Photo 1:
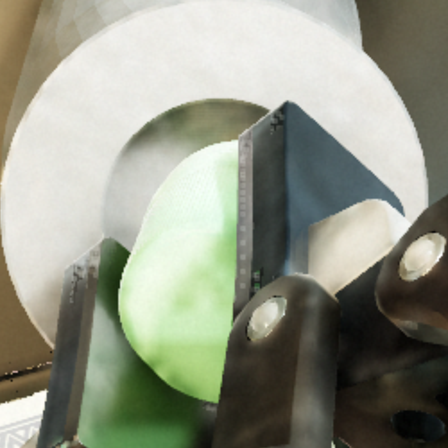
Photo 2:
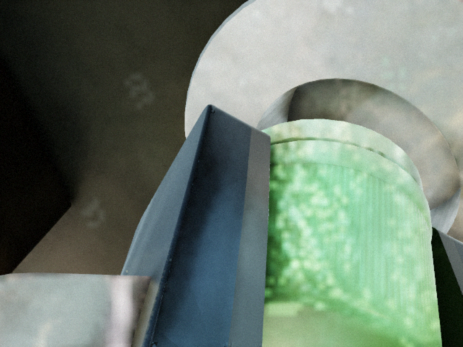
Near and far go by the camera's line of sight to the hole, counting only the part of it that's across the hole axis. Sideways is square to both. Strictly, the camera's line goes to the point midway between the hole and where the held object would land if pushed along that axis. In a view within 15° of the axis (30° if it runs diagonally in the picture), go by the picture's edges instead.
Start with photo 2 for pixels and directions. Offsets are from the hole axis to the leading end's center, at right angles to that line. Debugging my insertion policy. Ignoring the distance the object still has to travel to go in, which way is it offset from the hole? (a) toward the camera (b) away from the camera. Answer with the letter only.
a
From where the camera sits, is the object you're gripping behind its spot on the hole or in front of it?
In front
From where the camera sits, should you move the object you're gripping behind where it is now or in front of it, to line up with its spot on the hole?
Behind
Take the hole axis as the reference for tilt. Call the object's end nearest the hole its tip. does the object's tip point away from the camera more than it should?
no
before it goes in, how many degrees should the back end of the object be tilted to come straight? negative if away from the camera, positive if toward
+4°
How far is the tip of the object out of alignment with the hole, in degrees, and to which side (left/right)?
22 degrees, left
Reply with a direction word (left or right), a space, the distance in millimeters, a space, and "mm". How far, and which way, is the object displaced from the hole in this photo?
left 1.8 mm
